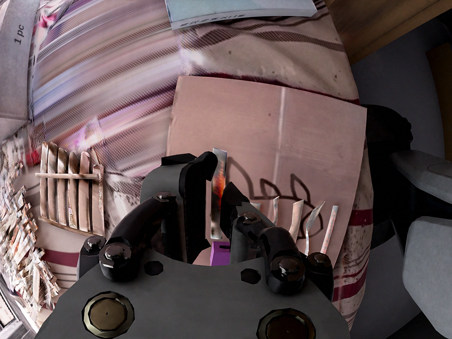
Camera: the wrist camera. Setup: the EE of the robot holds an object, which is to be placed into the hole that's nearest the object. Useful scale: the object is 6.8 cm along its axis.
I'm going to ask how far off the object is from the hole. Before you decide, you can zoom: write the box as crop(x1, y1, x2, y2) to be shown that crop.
crop(170, 190, 270, 290)
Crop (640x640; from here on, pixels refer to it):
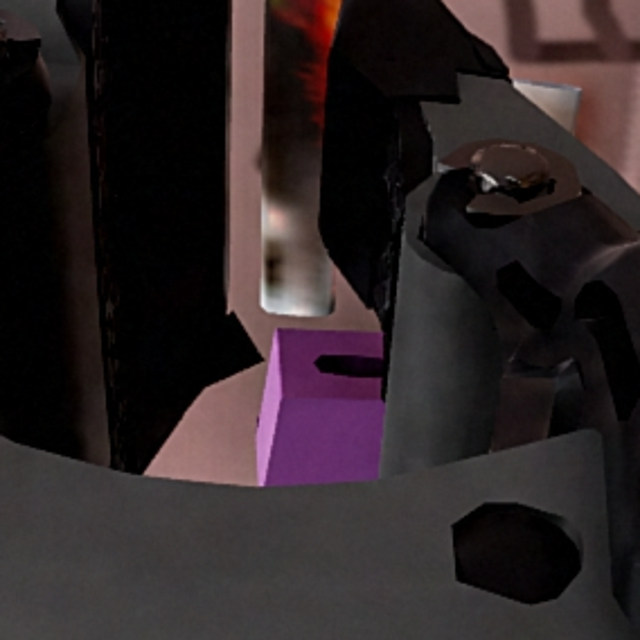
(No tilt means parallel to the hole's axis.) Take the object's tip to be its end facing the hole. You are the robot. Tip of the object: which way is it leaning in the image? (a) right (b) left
a
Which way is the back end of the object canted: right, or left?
It's canted left.
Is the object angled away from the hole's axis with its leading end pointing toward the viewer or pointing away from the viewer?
toward
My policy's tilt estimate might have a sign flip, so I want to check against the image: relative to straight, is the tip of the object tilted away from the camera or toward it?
The tip is tilted toward the camera.
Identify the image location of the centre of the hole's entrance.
(354, 366)
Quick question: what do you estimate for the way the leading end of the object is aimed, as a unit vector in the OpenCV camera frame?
[-0.06, 0.94, 0.34]
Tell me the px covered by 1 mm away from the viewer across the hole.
6.0
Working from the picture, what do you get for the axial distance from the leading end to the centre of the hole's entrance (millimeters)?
8.6 mm
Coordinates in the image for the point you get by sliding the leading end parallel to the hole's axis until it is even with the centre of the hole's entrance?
(288, 358)
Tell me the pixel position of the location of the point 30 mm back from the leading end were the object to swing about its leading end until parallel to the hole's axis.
(335, 110)
